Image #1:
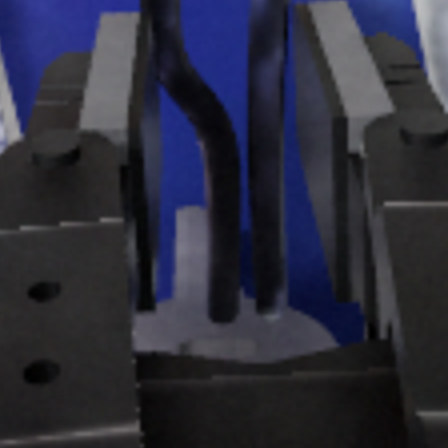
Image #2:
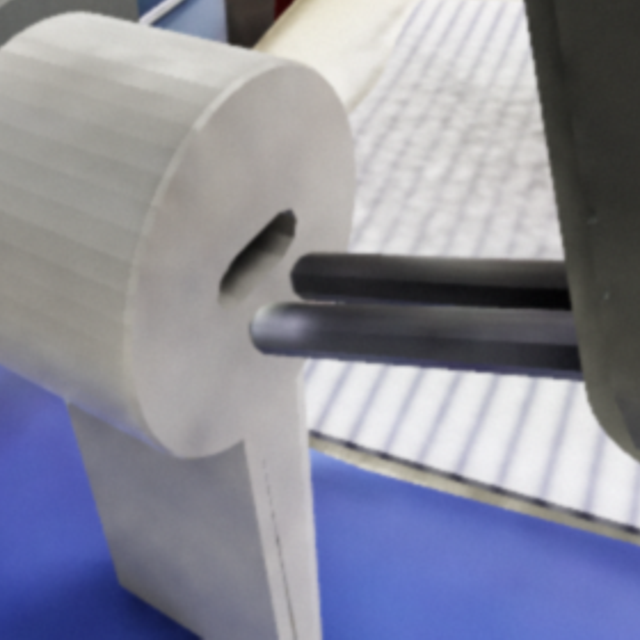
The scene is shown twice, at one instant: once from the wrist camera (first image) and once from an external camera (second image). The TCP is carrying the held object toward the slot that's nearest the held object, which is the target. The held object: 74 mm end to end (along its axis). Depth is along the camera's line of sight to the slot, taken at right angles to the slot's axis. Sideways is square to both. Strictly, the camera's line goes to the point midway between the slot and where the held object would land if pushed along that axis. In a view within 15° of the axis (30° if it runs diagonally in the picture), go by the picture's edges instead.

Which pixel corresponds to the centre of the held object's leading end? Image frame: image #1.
(246, 319)
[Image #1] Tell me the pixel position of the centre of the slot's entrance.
(218, 348)
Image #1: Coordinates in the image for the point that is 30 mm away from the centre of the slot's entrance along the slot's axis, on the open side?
(218, 156)
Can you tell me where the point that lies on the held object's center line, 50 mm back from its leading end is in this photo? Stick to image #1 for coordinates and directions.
(247, 30)
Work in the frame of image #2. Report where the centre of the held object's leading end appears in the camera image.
(276, 300)
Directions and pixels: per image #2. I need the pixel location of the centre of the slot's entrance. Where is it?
(259, 258)
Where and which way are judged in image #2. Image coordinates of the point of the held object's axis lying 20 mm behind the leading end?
(488, 314)
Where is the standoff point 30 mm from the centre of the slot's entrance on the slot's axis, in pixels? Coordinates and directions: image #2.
(589, 380)
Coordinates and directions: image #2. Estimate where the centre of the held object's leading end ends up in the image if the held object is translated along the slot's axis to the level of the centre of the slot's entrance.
(232, 282)
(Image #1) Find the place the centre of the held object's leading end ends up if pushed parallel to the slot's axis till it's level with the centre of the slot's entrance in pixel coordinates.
(246, 348)
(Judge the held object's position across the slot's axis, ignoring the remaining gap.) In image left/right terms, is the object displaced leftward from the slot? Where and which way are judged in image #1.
No
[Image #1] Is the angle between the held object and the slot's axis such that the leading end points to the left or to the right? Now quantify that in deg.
Right, 0.4 degrees
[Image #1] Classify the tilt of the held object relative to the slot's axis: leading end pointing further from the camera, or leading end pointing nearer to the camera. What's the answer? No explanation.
Further
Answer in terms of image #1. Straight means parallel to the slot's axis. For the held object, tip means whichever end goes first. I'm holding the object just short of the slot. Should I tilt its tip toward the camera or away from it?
Toward the camera.
